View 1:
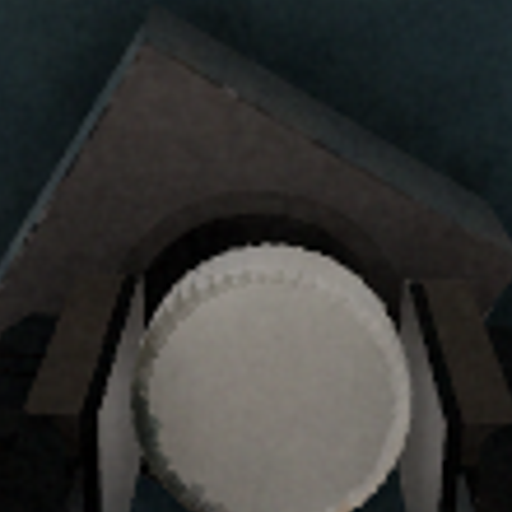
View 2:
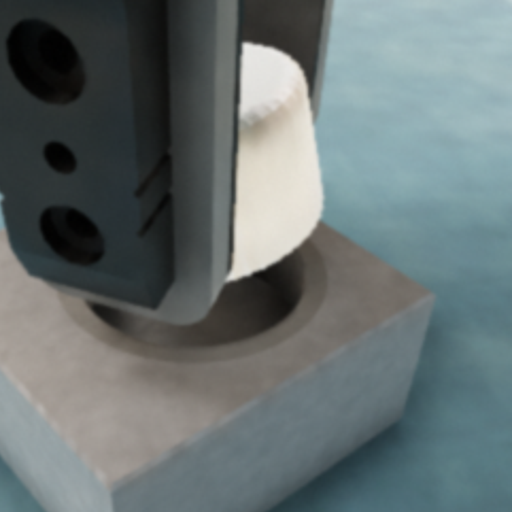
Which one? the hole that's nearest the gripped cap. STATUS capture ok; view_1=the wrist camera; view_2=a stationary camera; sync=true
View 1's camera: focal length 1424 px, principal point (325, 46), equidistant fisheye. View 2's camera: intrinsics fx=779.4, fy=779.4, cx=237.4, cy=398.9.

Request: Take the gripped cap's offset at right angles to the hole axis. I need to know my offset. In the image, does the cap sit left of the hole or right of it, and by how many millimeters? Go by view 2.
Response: Right of it, 2.0 mm

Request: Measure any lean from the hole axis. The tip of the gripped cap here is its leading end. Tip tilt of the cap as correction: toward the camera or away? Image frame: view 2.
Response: As correction, the tip should be tilted 2.6° away from the camera.

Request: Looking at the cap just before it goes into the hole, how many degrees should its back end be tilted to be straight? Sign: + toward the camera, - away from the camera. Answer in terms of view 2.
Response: +2.6°

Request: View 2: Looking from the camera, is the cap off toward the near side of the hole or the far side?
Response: Far side

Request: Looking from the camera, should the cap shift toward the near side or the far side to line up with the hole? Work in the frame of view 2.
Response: Near side

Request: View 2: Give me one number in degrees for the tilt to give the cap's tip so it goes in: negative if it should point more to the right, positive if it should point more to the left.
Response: +13.1°

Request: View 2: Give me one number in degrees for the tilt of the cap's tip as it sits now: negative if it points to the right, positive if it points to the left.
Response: -13.1°

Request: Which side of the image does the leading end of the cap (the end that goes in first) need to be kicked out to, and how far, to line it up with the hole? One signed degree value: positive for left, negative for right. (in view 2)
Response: 13.1°
